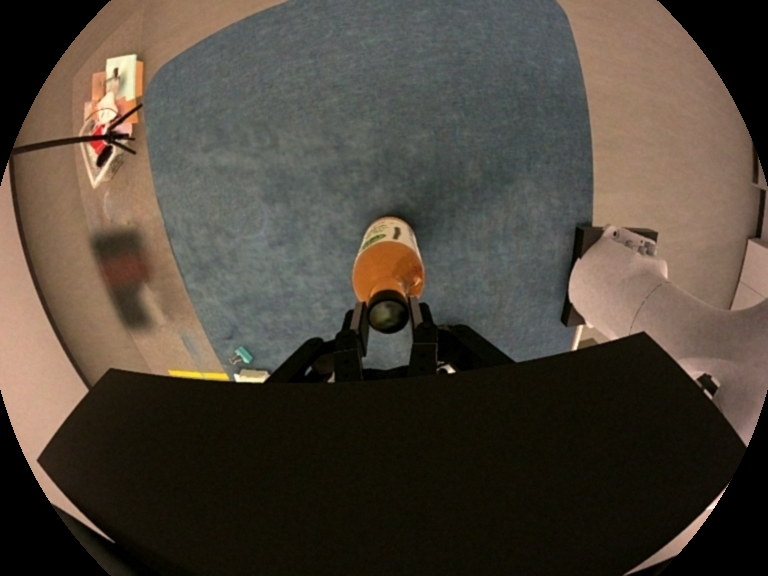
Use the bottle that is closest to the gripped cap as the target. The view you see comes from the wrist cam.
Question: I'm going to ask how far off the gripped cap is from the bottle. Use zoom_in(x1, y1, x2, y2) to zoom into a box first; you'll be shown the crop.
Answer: zoom_in(340, 260, 440, 360)
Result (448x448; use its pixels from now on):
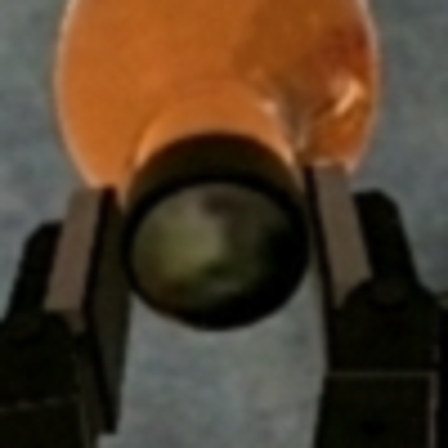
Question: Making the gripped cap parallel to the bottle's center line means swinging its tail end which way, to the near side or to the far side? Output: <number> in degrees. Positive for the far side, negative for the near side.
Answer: -1
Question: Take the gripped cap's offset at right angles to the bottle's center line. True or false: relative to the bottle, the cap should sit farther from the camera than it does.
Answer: False
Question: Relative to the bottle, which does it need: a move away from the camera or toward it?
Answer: toward
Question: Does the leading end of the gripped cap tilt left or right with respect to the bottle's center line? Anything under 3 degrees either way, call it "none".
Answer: none
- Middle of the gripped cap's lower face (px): (214, 210)
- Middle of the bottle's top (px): (213, 196)
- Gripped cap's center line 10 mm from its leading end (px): (213, 242)
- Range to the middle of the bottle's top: 20.2 cm
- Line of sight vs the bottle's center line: 28 degrees
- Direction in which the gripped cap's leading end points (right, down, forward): [0.03, -0.43, 0.90]
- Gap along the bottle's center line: 1.9 mm
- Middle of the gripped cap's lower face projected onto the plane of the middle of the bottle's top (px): (215, 205)
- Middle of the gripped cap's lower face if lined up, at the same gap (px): (212, 201)
